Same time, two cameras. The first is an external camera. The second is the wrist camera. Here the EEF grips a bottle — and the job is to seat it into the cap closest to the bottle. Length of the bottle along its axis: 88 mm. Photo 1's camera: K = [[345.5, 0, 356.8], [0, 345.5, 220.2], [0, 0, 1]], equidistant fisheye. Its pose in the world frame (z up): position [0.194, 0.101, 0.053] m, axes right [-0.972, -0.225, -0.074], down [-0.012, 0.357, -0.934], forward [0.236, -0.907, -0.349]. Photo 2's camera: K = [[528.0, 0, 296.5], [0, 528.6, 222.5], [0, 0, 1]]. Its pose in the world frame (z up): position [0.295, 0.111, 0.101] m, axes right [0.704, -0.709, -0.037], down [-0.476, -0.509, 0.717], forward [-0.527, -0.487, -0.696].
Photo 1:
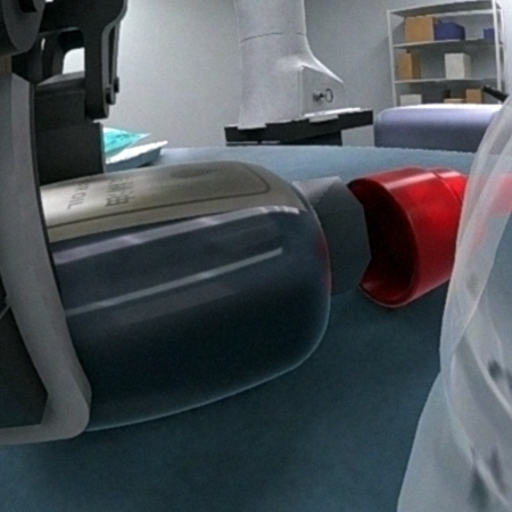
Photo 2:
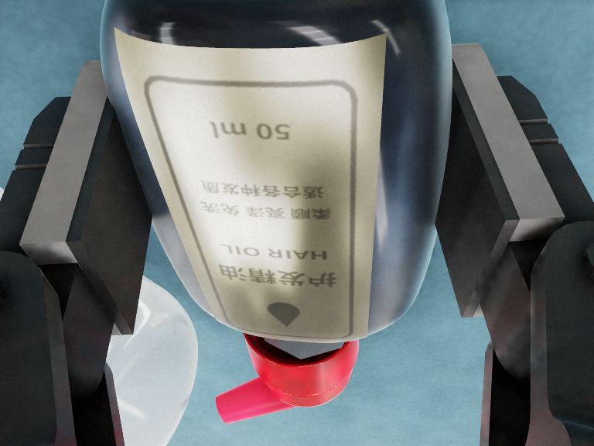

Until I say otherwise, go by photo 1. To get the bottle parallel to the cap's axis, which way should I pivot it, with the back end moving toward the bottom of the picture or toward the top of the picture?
Down
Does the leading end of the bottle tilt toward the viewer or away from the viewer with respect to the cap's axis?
Away
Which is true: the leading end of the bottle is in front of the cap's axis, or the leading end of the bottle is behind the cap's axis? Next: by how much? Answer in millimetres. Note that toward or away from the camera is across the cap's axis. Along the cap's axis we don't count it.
Behind, 0.5 mm
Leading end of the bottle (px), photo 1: (335, 233)
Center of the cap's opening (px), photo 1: (371, 244)
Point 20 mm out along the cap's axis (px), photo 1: (294, 272)
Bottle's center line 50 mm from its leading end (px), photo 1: (99, 282)
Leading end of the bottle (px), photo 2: (307, 310)
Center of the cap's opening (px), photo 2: (299, 313)
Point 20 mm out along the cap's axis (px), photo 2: (292, 266)
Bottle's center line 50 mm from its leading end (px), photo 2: (290, 171)
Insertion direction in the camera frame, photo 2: [0.09, 0.68, 0.72]
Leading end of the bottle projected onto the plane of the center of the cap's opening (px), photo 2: (309, 326)
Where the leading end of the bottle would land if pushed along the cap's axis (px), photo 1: (362, 224)
